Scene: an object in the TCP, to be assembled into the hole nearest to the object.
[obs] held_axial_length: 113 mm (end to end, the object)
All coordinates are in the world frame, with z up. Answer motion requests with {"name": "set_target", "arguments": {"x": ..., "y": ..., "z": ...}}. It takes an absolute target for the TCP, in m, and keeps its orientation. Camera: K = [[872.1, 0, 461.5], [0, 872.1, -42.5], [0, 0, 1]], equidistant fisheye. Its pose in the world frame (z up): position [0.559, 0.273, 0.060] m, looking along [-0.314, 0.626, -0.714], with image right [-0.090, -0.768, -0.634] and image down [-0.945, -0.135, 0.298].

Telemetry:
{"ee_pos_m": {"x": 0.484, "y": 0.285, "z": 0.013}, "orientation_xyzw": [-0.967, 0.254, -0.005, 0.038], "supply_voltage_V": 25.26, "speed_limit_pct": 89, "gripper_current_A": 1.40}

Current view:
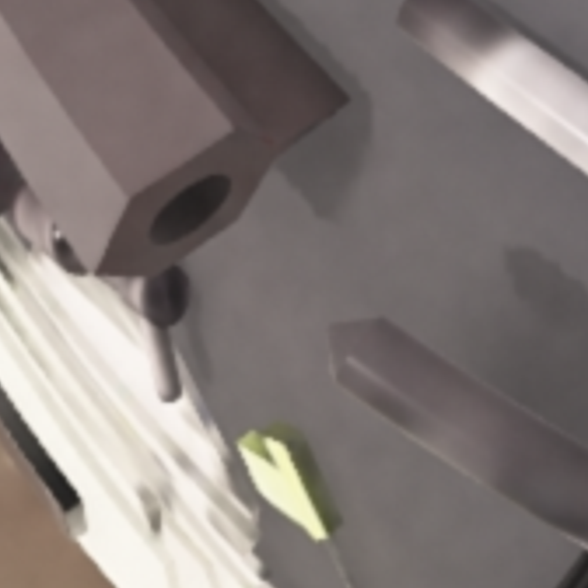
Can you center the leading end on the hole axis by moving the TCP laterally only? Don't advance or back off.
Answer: {"name": "set_target", "arguments": {"x": 0.475, "y": 0.291, "z": 0.011}}
